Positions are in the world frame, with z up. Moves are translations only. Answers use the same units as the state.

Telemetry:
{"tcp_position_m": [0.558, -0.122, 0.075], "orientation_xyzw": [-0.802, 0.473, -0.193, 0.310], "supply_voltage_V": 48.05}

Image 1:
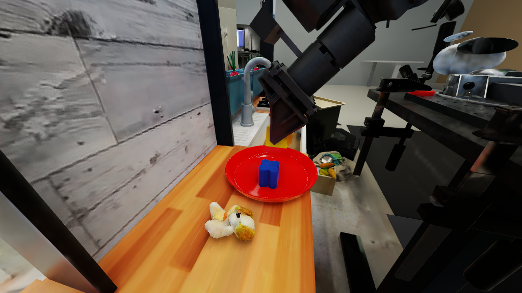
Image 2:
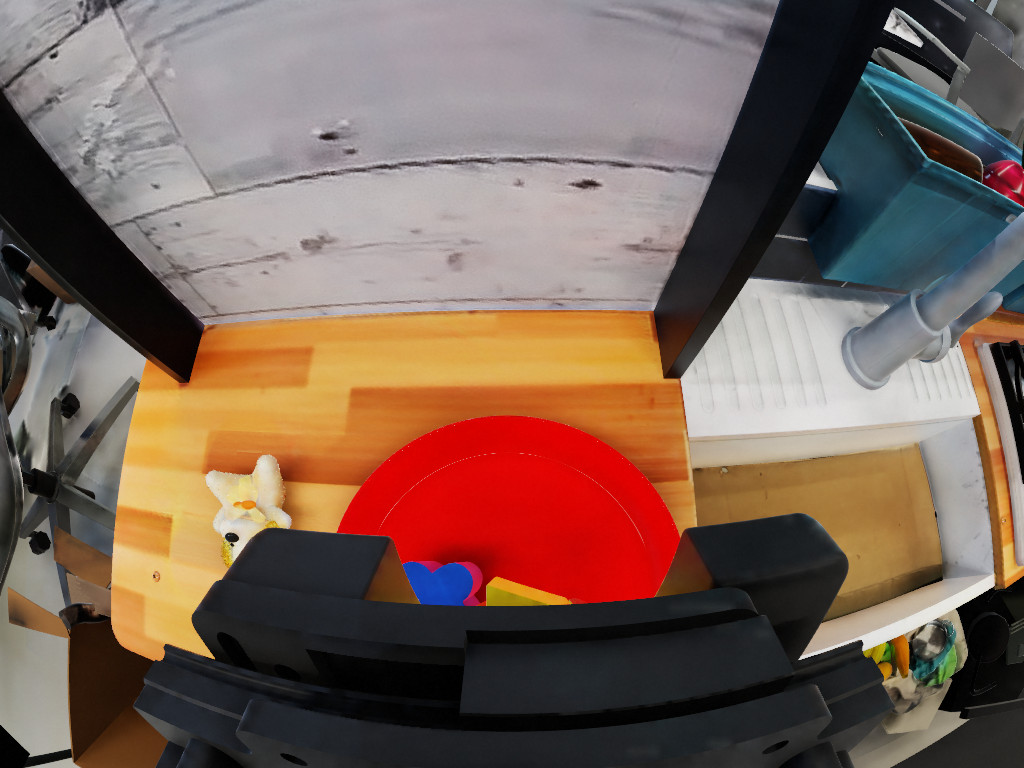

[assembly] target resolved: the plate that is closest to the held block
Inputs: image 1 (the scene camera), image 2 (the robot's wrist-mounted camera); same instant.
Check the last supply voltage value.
48.05 V
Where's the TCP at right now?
[0.558, -0.122, 0.075]
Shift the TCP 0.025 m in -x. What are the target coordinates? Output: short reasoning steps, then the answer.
Now at [0.558, -0.122, 0.075]
Move by [-0.025, 0.000, 0.000]
x: 0.558 - 0.025 = 0.533
y: -0.122 + 0.000 = -0.122
z: 0.075 + 0.000 = 0.075
Answer: [0.533, -0.122, 0.075]
